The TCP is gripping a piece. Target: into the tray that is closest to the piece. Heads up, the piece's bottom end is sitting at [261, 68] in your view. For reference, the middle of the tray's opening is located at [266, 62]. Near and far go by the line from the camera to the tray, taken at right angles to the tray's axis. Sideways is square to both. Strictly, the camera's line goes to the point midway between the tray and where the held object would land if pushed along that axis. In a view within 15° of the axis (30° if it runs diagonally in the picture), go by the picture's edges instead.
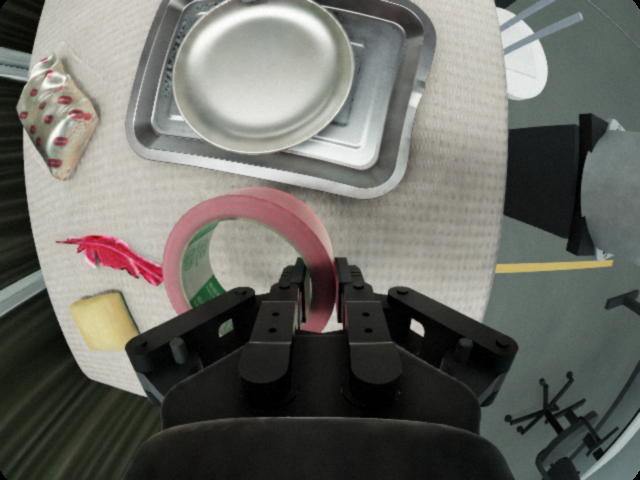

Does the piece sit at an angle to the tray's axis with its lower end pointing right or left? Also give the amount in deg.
5° left

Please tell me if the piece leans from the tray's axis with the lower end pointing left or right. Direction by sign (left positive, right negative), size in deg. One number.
5

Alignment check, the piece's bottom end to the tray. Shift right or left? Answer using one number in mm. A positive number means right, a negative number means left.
5.7

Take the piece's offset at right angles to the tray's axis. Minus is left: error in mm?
-5.7 mm

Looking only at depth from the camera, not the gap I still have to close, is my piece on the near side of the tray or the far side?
It's on the near side.

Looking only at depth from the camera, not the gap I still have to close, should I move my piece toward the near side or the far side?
Toward the far side.

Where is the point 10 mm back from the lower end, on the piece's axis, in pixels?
[259, 64]

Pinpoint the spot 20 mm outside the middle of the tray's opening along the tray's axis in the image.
[261, 54]

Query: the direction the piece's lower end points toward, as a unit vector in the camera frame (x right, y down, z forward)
[-0.08, -0.28, 0.96]

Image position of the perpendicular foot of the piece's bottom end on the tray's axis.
[264, 60]

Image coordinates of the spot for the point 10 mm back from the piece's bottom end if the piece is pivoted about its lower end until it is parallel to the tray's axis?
[258, 64]

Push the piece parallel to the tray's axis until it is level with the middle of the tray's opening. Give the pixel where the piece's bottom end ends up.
[263, 71]
